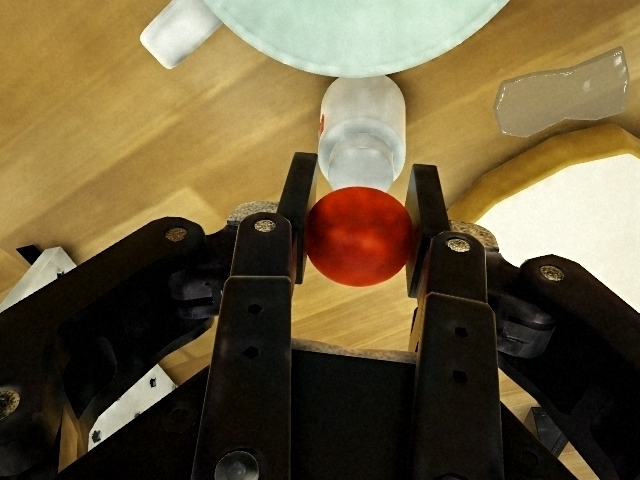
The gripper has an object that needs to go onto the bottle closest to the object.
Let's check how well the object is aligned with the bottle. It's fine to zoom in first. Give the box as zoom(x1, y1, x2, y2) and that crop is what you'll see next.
zoom(250, 80, 480, 310)
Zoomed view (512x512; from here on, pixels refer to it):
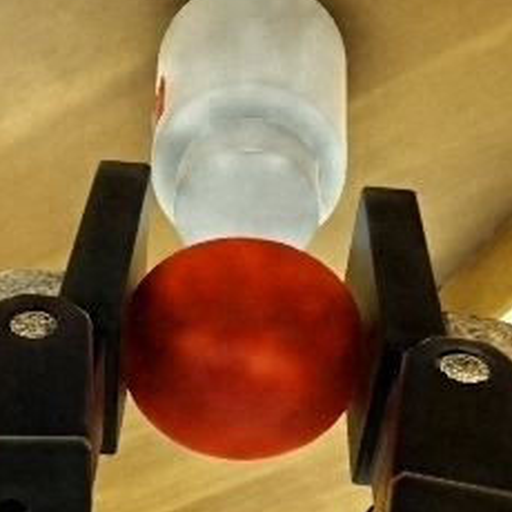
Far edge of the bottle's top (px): (243, 276)
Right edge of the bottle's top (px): (321, 218)
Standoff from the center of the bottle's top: 31.7 mm
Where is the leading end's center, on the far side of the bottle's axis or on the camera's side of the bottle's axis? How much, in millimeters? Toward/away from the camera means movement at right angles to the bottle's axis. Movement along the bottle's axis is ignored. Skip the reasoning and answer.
Camera's side, 2.6 mm
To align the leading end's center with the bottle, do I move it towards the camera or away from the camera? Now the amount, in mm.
Away, 2.6 mm
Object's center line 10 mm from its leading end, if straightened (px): (239, 391)
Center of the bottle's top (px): (245, 216)
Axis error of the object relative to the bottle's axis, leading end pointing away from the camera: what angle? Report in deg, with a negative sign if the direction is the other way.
3
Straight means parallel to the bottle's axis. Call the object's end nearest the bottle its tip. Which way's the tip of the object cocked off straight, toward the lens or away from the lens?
Away
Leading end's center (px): (241, 337)
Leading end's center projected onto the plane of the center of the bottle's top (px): (246, 201)
